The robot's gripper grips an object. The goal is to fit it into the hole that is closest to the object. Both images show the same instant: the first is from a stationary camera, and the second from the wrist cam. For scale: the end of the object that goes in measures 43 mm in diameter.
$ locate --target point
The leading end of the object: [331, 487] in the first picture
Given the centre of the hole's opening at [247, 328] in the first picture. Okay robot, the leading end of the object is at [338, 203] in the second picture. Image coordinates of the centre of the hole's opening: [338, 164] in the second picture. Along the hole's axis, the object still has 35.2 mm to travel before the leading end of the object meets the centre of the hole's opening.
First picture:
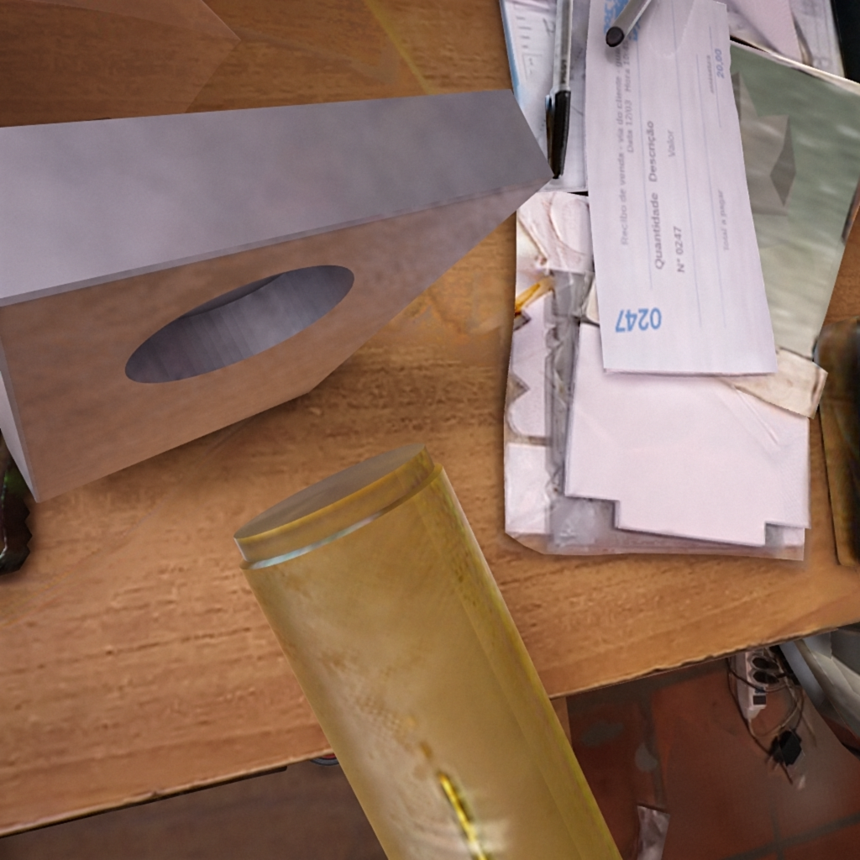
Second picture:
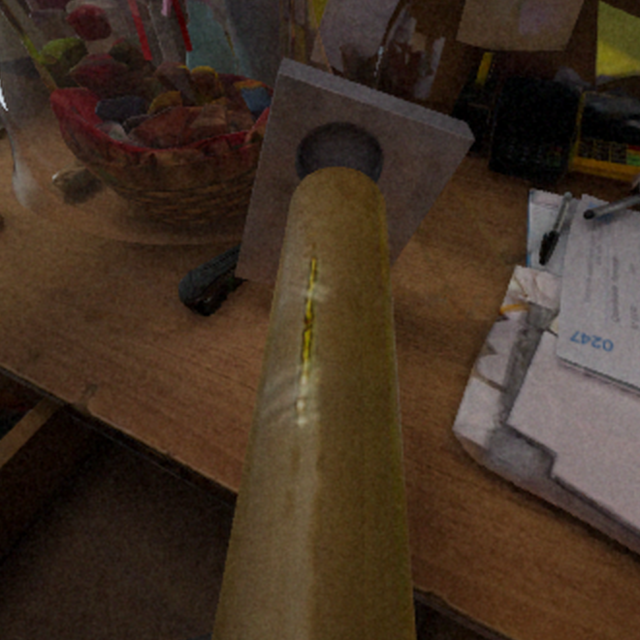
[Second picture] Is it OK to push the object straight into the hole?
No. Swing the object's back end 6 degrees toward the viewer, pivoting on its leading end. Then guide it straight in.
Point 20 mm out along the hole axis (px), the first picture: [294, 419]
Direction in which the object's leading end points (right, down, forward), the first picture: [-0.41, -0.90, -0.11]
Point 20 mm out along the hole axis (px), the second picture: [338, 185]
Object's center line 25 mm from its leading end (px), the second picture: [335, 243]
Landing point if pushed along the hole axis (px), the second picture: [339, 163]
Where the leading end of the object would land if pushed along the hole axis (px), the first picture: [248, 326]
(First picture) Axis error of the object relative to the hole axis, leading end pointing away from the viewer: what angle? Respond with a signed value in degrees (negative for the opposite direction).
-6
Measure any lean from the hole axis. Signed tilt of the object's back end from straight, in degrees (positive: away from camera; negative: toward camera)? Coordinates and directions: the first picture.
+6°
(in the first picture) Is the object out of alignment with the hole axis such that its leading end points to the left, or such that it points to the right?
Right
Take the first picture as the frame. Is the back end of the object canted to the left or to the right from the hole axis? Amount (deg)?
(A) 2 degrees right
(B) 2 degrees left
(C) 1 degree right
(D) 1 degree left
B
